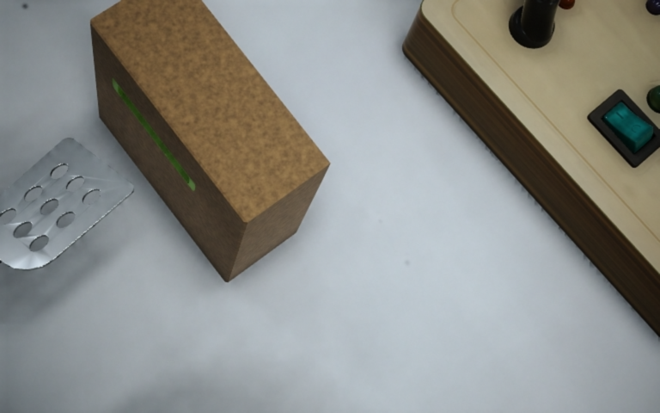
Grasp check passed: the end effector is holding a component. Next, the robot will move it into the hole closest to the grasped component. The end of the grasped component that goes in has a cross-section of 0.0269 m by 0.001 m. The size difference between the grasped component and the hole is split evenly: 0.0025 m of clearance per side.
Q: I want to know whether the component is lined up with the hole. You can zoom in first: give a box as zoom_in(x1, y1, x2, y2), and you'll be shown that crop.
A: zoom_in(0, 10, 320, 330)
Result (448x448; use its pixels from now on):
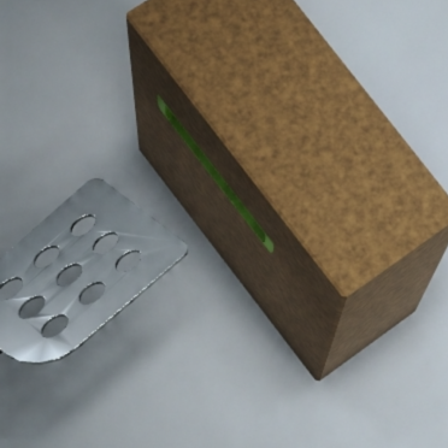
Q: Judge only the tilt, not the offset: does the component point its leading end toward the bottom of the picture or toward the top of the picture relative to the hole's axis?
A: up
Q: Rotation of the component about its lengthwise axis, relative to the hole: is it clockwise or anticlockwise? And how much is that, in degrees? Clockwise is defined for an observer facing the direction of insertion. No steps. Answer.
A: anticlockwise, 21°
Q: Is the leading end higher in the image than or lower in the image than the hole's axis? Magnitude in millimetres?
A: higher, 2 mm
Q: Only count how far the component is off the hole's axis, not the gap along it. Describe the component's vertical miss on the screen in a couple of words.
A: Too far up
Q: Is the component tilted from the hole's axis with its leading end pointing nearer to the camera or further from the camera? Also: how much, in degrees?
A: further, 7°
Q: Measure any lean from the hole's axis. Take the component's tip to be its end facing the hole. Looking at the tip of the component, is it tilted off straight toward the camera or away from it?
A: Away
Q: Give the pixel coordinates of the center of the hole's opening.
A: (214, 174)
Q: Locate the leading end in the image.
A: (144, 211)
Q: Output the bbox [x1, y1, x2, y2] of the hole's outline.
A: [164, 103, 265, 244]
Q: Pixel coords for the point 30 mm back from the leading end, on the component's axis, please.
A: (21, 315)
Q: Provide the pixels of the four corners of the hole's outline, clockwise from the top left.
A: (164, 103), (265, 234), (264, 244), (165, 115)
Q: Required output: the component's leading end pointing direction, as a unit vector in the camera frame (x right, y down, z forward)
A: [0.66, -0.64, 0.39]
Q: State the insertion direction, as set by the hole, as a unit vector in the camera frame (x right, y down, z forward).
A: [0.77, -0.56, 0.29]
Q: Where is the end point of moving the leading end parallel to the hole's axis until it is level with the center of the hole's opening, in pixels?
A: (209, 167)
